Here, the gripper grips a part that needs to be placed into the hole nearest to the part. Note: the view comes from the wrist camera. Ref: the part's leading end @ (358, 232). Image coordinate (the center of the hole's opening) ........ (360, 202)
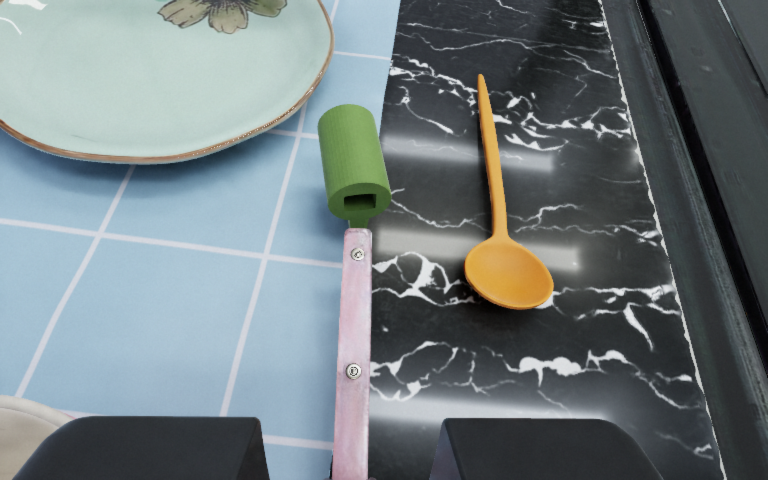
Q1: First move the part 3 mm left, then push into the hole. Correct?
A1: No. That move goes the wrong way. Tilt the part's back end 10 degrees right and 2 degrees towards the camera, pivoting on its leading end. Move the part 3 mm right. Then push it straight in.
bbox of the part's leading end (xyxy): [345, 226, 371, 237]
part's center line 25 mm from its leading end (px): (356, 288)
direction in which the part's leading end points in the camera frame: [0.00, -0.88, 0.47]
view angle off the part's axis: 61 degrees
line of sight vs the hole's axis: 55 degrees
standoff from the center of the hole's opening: 15 mm
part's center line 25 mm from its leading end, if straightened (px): (367, 286)
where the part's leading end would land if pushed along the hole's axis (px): (353, 203)
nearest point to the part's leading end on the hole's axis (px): (365, 231)
